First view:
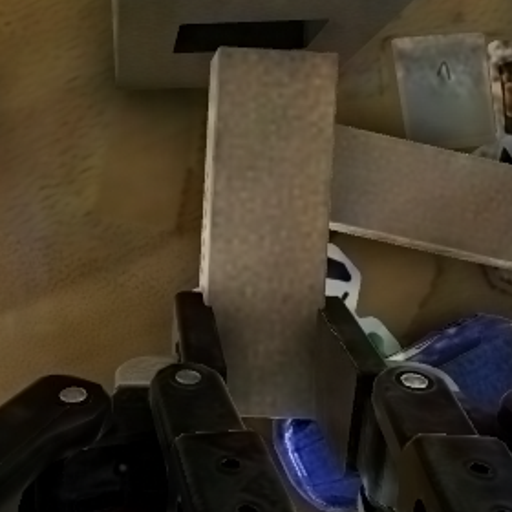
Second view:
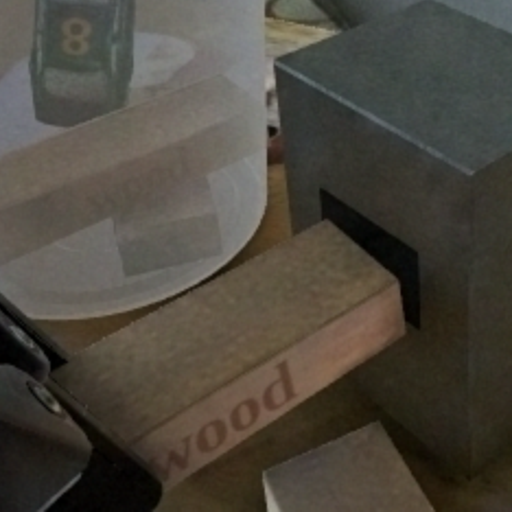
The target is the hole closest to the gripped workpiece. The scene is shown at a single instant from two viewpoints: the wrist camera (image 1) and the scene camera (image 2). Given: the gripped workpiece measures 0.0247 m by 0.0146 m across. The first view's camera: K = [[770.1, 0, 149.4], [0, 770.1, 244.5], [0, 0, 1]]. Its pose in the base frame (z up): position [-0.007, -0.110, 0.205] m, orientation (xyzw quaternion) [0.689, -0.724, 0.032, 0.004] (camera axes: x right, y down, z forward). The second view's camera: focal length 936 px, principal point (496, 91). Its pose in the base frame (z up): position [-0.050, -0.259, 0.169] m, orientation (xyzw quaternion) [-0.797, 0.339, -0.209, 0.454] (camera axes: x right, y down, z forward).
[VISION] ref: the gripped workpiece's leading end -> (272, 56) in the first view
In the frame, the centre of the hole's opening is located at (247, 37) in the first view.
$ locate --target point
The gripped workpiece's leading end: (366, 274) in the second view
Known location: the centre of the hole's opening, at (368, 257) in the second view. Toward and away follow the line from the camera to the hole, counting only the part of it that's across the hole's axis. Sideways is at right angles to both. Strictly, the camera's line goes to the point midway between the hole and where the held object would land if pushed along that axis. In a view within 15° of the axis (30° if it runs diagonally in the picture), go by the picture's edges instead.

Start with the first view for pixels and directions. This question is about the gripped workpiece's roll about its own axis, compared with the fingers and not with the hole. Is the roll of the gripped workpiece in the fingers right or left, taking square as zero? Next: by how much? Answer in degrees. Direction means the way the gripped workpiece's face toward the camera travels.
0 deg
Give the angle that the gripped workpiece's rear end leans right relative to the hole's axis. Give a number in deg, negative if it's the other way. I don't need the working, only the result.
-6
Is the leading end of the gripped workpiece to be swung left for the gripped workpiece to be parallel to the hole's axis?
Yes
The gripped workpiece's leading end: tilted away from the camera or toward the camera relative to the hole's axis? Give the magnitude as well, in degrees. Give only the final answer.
3 deg toward
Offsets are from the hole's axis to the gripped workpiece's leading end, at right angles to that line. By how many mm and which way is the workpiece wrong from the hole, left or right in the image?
5.1 mm right
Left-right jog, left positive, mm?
5.1 mm
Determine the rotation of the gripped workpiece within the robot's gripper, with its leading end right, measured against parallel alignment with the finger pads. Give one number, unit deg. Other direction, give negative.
+1
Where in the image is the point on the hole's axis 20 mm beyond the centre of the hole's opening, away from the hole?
(252, 130)
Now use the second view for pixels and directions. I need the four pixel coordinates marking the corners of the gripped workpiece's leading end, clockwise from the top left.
(327, 216), (399, 279), (407, 334), (336, 270)
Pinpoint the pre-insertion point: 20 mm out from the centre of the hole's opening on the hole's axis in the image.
(287, 306)
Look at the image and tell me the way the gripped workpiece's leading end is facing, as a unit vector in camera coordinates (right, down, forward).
[0.75, -0.38, 0.54]
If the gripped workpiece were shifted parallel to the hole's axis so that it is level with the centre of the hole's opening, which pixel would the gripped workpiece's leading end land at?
(384, 263)
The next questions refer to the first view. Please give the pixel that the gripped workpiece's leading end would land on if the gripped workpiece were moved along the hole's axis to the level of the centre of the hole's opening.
(271, 34)
